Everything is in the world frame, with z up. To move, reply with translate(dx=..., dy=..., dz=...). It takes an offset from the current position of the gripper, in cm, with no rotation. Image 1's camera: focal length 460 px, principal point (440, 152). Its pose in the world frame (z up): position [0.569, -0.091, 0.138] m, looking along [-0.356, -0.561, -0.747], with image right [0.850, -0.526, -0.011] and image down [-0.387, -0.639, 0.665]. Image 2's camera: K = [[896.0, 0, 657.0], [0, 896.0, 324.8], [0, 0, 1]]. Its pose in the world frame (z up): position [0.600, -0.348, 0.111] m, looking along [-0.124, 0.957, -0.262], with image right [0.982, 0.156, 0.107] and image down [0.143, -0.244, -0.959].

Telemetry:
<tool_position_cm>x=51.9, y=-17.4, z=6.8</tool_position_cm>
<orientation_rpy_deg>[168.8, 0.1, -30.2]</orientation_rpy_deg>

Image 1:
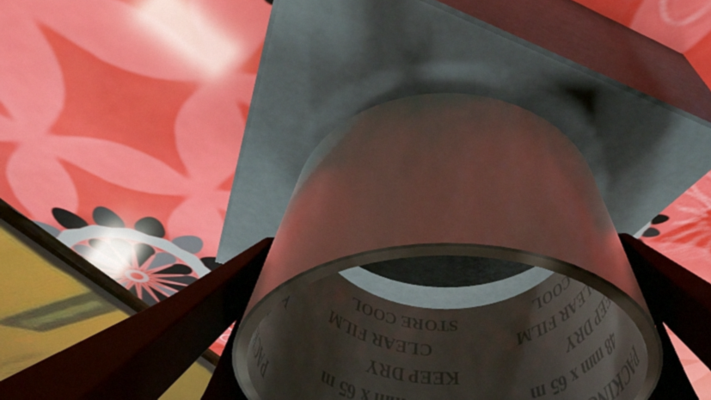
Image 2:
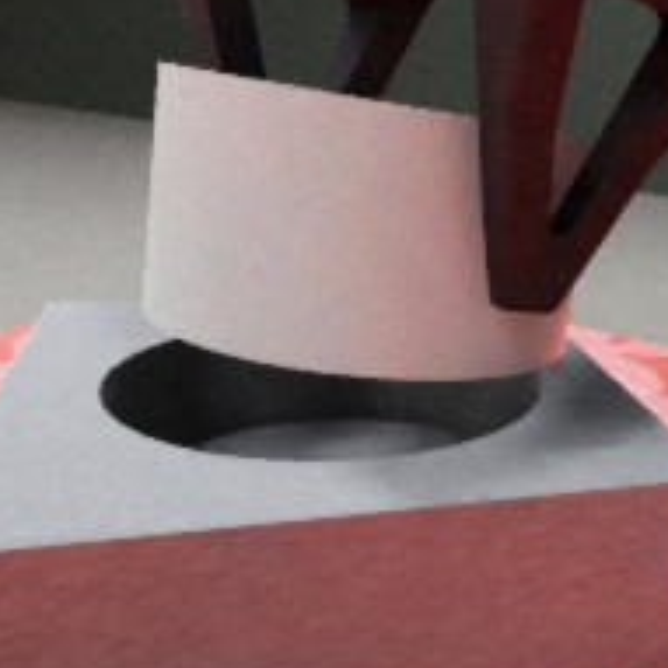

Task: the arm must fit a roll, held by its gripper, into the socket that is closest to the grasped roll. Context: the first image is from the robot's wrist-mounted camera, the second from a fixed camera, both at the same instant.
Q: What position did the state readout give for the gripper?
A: x=51.9, y=-17.4, z=6.8
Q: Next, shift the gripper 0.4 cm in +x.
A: translate(dx=0.4, dy=0.0, dz=0.0)
